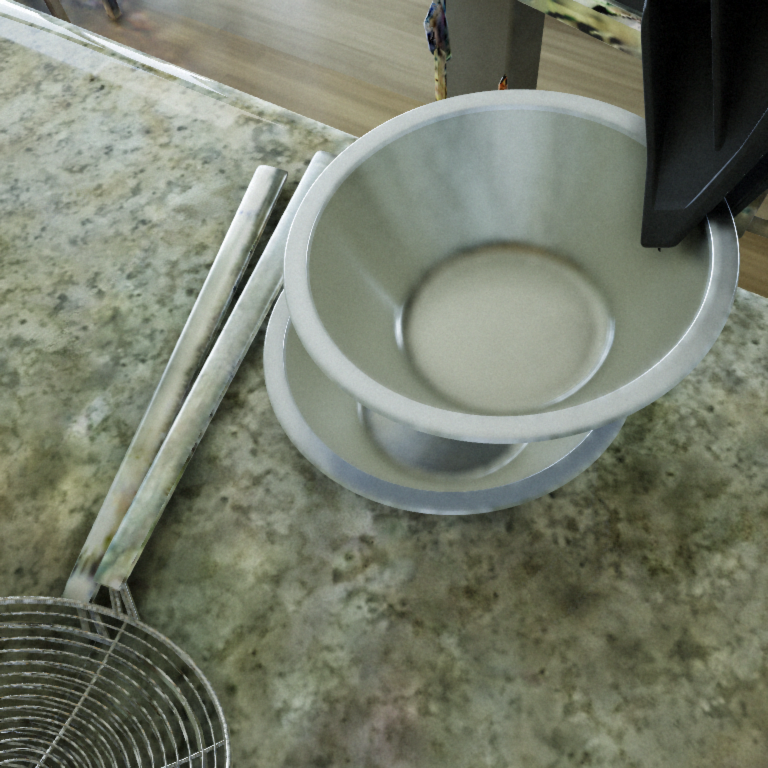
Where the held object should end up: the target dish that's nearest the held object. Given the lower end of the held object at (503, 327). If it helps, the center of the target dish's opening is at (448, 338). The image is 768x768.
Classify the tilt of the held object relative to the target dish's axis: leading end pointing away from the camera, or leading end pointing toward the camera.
away
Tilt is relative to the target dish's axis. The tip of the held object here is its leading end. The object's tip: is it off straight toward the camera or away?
Away, by 1.9°.
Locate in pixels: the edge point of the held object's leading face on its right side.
(608, 329)
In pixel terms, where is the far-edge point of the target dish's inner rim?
(458, 216)
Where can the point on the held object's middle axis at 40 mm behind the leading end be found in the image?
(501, 257)
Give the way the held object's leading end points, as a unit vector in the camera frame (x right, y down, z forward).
[0.13, 0.51, 0.85]
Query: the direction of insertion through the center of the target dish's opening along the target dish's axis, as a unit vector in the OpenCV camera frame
[0.06, 0.54, 0.84]
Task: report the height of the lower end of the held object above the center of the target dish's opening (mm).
8.6 mm
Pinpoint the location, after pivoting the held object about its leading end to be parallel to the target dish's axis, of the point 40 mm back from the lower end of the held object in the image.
(511, 254)
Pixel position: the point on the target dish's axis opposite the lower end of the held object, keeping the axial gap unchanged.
(448, 324)
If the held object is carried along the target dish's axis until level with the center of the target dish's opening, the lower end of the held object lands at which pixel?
(501, 341)
